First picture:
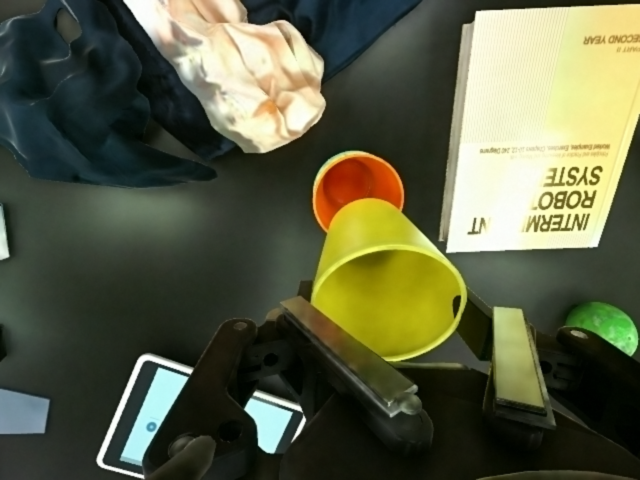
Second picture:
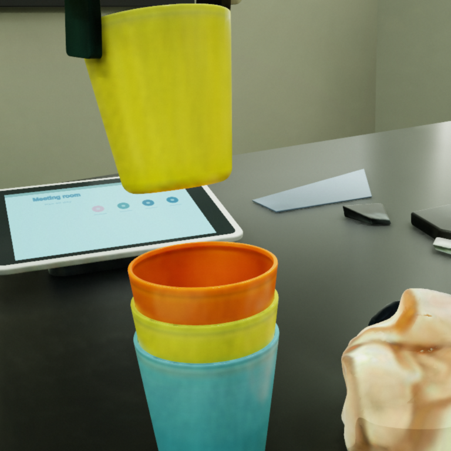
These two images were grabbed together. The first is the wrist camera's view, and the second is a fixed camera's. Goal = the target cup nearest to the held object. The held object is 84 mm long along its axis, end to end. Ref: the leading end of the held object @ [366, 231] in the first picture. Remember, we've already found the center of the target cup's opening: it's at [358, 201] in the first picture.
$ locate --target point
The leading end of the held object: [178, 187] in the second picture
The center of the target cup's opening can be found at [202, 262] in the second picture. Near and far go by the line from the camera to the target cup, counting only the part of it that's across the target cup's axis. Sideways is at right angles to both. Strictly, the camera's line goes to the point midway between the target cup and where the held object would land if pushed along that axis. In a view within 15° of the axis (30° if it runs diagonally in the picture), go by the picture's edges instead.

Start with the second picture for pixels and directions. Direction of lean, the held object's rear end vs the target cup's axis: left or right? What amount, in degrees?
left, 5.2 degrees
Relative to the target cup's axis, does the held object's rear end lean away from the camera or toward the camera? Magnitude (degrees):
away, 8.6 degrees
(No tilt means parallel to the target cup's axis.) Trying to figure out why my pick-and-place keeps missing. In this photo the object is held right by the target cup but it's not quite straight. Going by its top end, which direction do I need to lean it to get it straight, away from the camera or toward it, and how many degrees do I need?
Toward the camera, 8.6°
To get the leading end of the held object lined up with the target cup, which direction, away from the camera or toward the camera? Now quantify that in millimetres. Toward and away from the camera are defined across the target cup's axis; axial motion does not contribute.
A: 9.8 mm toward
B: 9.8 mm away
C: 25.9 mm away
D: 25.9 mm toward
A
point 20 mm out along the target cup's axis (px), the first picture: [361, 206]
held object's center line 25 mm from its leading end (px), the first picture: [370, 249]
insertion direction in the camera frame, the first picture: [-0.02, -0.35, 0.94]
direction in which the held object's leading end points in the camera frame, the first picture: [0.02, -0.50, 0.86]
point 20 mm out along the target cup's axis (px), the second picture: [201, 225]
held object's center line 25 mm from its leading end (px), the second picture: [171, 139]
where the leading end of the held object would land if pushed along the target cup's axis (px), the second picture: [182, 257]
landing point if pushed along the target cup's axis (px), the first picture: [359, 217]
